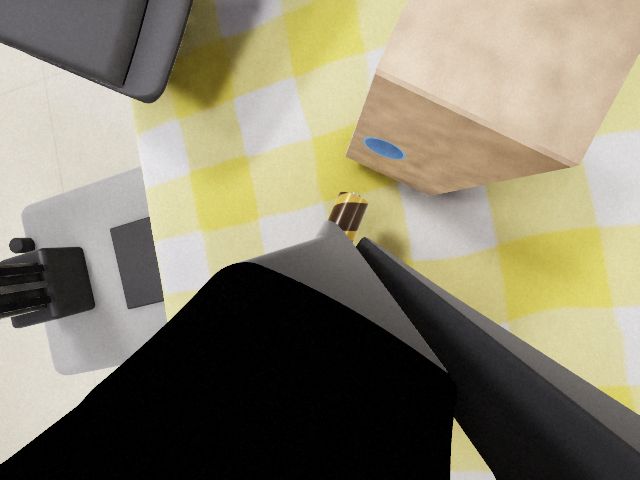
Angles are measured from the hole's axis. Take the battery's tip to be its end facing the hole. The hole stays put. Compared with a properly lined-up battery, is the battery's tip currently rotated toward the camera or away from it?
The tip is rotated 9° away from the camera.
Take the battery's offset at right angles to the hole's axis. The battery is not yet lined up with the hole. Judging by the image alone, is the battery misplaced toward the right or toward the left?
Toward the left
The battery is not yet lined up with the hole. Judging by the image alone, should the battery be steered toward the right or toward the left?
Toward the right
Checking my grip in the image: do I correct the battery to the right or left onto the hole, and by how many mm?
Right, 2 mm
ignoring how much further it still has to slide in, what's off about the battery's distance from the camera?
it's too far
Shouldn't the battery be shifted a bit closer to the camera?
Yes
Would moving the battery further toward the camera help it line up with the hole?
Yes
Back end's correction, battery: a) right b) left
b
